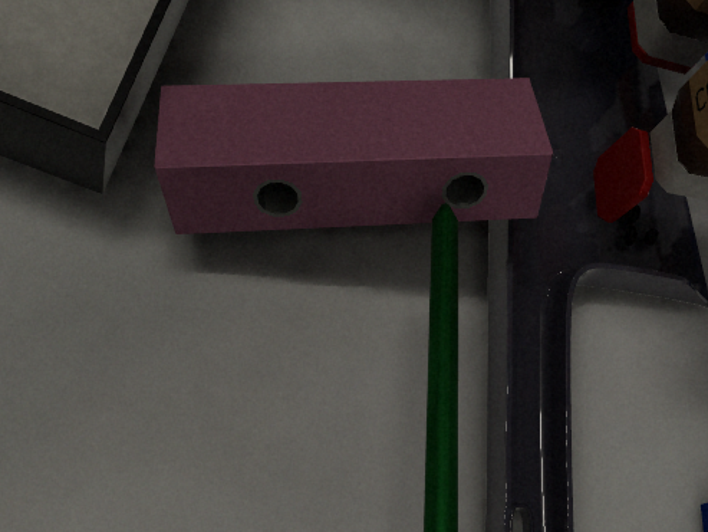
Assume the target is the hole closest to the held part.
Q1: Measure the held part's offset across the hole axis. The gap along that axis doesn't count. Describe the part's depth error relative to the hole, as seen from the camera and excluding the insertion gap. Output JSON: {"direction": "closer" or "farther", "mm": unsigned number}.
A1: {"direction": "closer", "mm": 1.6}
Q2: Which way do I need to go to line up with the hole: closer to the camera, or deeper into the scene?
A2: Deeper into the scene.
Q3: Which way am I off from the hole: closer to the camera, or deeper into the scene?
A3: Closer to the camera.
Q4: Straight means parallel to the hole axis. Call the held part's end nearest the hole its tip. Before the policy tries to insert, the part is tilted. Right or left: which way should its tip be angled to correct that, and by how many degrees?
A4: Left, 9 degrees
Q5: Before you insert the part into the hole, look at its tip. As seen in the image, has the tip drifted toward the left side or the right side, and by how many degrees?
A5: The right side, 9 degrees
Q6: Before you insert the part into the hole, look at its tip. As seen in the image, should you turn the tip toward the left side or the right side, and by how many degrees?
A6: The left side, 9 degrees
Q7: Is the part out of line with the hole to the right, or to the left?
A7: left
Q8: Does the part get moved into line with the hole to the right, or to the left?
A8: right
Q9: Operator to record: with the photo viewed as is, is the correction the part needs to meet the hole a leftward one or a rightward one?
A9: Rightward
